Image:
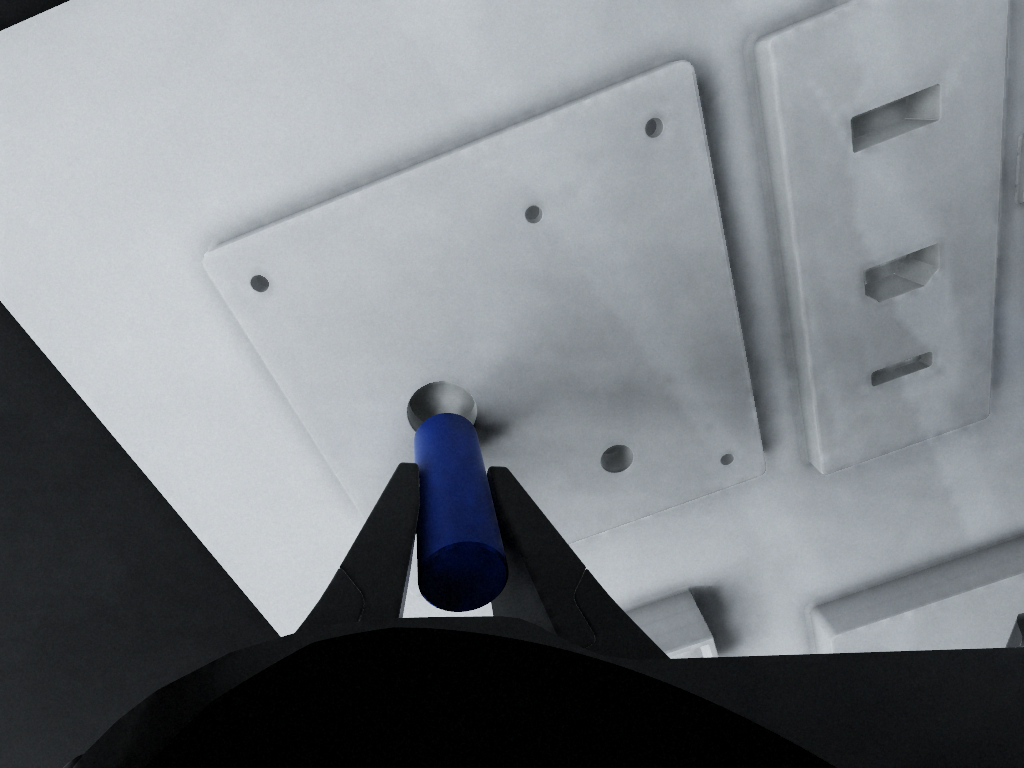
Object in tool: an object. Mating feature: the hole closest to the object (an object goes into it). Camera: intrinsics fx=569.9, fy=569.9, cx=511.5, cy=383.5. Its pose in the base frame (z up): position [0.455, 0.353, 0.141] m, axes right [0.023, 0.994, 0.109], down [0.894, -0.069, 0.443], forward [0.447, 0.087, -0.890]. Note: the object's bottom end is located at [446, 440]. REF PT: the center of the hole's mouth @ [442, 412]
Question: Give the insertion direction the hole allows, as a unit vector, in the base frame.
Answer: [0.00, 0.00, -1.00]
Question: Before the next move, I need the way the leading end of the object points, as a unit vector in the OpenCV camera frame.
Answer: [-0.17, -0.41, 0.90]
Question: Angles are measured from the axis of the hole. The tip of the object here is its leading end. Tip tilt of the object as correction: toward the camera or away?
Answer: As correction, the tip should be tilted 2° toward the camera.
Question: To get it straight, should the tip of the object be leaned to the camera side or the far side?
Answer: Lean it 2° to the camera side.
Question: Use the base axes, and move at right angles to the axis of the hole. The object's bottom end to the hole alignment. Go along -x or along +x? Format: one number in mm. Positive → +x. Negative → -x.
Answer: -7
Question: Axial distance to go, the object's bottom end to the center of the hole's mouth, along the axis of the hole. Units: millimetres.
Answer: 2 mm
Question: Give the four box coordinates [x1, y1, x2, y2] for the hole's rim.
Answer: [407, 382, 476, 441]
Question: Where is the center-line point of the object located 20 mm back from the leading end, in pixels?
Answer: [451, 485]
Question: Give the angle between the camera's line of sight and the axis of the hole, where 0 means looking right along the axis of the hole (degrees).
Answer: 29
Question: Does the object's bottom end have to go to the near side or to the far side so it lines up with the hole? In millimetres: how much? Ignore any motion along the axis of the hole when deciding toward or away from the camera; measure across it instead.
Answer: 7 mm to the near side
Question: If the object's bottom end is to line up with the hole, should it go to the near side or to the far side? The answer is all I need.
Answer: near side
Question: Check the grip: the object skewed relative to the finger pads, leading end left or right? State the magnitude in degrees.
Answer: 0°
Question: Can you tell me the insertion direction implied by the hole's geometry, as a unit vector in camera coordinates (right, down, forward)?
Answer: [-0.11, -0.44, 0.89]
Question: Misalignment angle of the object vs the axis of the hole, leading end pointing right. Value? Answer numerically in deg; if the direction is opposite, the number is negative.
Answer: -3
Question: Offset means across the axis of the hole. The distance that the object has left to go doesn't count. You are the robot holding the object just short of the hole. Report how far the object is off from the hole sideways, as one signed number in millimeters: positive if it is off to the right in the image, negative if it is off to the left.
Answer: +1 mm
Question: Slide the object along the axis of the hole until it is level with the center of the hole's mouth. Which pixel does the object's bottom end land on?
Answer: [445, 435]
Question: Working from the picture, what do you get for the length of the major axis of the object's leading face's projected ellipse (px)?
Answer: 64
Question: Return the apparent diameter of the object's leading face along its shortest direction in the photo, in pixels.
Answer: 55
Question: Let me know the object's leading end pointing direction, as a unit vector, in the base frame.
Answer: [0.03, -0.06, -1.00]
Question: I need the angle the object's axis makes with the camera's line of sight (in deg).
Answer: 30
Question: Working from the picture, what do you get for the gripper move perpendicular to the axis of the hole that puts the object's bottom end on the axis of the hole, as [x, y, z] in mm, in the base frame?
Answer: [-6.7, -0.4, 0.0]
